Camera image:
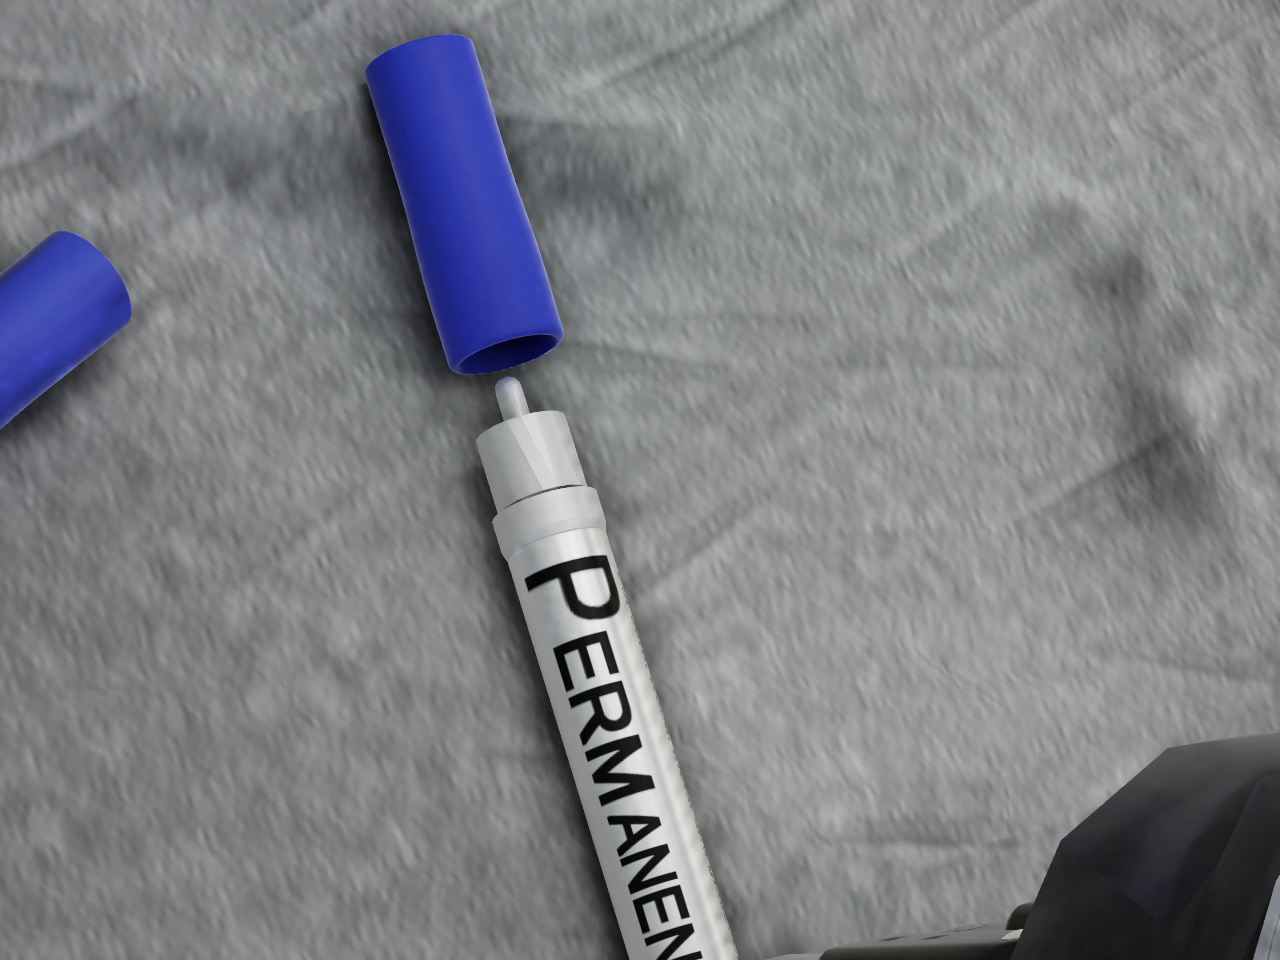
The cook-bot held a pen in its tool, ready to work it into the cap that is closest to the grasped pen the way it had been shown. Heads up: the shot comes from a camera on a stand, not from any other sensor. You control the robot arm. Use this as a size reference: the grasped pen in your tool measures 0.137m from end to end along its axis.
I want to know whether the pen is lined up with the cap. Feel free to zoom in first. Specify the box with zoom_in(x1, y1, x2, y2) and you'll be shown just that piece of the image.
zoom_in(190, 220, 660, 690)
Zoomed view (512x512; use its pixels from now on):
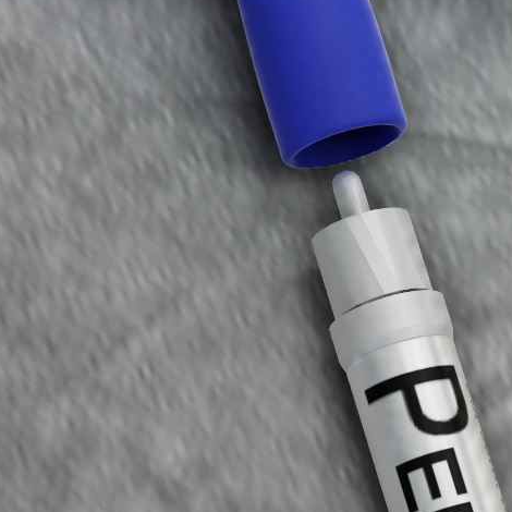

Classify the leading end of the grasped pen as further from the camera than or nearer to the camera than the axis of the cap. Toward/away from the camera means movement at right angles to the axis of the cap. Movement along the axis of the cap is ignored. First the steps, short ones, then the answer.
Leading end at (342, 171), cap at (346, 146)
Gap along the axis ≈ 2.8 mm
Pushed straight in, it lands at (336, 151)
Its miss has a component of 1.9 px further from the camera
Scale that way ≈ 2.06 px/mm
Offset = 1.9 / 2.06 = 0.9 mm
Answer: Further

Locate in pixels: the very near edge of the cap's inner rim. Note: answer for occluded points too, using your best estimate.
(341, 131)

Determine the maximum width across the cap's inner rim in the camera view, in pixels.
112

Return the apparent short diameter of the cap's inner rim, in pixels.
29

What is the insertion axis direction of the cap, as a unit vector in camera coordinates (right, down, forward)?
[-0.28, -0.93, 0.23]

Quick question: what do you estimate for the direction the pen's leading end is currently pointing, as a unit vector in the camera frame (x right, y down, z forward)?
[-0.29, -0.92, 0.25]
